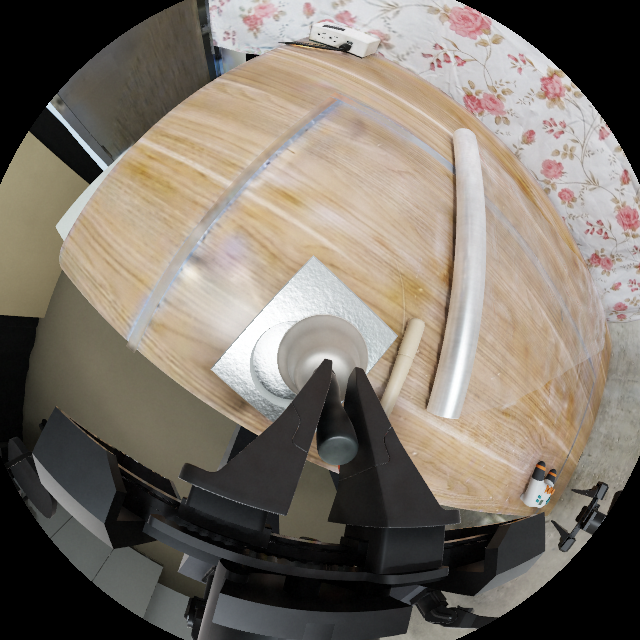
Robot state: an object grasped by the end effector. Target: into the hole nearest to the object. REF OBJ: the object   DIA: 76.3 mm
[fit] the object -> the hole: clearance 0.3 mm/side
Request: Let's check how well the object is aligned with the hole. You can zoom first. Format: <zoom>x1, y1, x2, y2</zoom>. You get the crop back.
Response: <zoom>230, 210, 540, 520</zoom>
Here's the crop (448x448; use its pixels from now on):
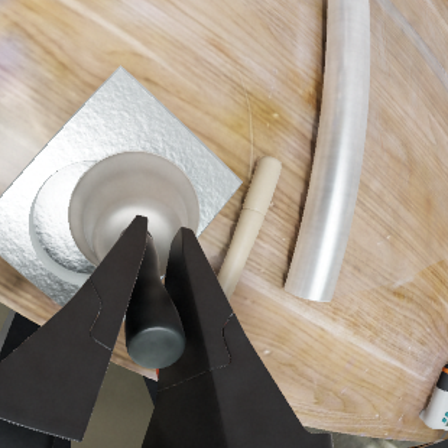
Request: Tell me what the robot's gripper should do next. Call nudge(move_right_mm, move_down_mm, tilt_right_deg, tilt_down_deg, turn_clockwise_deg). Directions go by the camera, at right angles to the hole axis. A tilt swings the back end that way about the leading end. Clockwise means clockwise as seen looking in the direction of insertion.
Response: nudge(-23.1, 6.2, 7, -7, 0)
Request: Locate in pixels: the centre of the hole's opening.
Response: (93, 225)
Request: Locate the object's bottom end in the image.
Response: (134, 216)
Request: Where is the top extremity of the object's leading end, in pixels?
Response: (134, 149)
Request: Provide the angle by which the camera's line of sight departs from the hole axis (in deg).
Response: 9 degrees
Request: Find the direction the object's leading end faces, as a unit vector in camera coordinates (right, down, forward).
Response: [-0.03, -0.08, 1.00]
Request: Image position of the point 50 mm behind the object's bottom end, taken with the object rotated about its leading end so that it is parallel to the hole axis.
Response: (154, 230)
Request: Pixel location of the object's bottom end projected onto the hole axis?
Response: (94, 227)
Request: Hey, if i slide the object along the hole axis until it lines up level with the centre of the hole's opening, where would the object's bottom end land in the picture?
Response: (131, 214)
